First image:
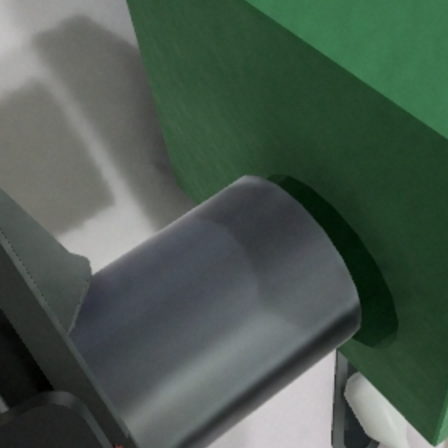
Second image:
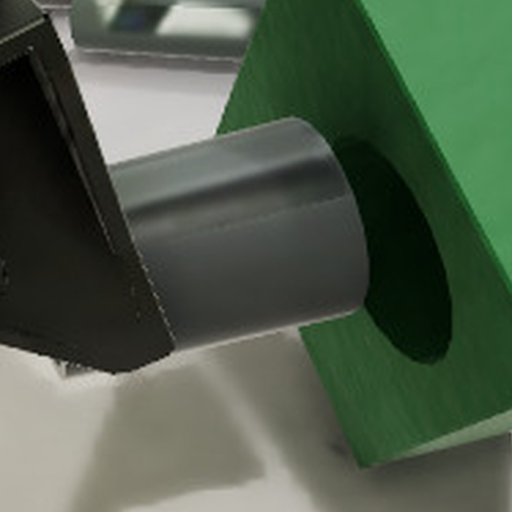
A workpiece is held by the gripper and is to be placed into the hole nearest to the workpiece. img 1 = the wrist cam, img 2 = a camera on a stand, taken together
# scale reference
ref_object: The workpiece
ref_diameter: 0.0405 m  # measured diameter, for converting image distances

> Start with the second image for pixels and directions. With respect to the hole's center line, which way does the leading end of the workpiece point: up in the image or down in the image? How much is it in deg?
down, 2°
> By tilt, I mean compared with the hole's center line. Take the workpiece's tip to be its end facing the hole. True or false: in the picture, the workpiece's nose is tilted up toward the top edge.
False
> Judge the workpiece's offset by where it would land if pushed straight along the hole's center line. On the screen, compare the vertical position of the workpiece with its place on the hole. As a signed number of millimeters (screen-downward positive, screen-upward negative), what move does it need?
+10 mm
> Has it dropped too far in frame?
No
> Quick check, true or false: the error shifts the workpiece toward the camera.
False
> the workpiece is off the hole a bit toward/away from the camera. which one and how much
away, 2 mm
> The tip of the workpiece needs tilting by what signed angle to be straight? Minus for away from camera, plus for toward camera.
+2°
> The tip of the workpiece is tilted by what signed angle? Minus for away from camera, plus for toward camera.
-2°
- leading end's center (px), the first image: x=292, y=258
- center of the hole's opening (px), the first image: x=323, y=263
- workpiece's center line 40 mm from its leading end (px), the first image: x=139, y=367
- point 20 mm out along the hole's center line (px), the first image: x=253, y=311
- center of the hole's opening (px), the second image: x=382, y=249
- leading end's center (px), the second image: x=316, y=215
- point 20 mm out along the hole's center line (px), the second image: x=278, y=278
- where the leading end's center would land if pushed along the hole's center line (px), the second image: x=360, y=202
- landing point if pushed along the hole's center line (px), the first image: x=323, y=236
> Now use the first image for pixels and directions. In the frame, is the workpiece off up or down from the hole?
up
